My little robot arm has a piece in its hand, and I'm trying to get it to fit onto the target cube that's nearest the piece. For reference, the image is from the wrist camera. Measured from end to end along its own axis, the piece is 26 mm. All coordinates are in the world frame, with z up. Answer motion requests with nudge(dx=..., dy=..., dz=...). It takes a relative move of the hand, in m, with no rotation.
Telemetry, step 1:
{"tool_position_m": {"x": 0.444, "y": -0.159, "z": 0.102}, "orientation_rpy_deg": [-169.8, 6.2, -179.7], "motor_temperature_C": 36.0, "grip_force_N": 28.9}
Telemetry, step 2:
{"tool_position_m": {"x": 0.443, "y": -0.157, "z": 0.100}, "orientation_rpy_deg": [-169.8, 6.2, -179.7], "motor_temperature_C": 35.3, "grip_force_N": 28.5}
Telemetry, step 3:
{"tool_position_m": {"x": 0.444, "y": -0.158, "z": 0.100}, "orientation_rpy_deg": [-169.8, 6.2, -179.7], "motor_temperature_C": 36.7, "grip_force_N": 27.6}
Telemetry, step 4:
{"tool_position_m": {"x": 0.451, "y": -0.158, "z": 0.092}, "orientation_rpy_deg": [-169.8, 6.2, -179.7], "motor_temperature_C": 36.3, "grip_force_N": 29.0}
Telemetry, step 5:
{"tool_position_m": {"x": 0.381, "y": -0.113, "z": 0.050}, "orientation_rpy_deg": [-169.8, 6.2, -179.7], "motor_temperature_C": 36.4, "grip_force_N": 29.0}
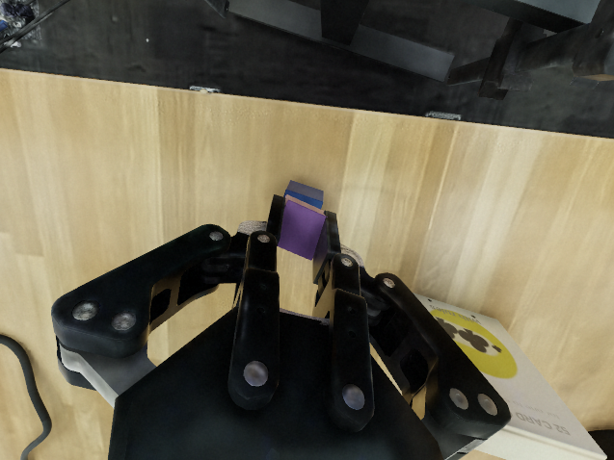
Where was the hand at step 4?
{"x": 0.451, "y": -0.158, "z": 0.092}

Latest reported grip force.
29.0 N
